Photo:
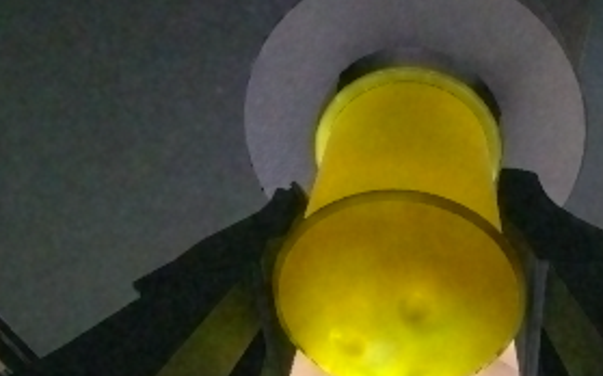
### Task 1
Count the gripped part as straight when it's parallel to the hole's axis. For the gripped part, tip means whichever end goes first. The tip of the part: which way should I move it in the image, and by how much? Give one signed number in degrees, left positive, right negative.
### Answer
-4.7°
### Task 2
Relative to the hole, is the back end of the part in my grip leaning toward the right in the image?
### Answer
Yes
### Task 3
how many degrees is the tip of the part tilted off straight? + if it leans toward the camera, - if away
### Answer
+3.0°
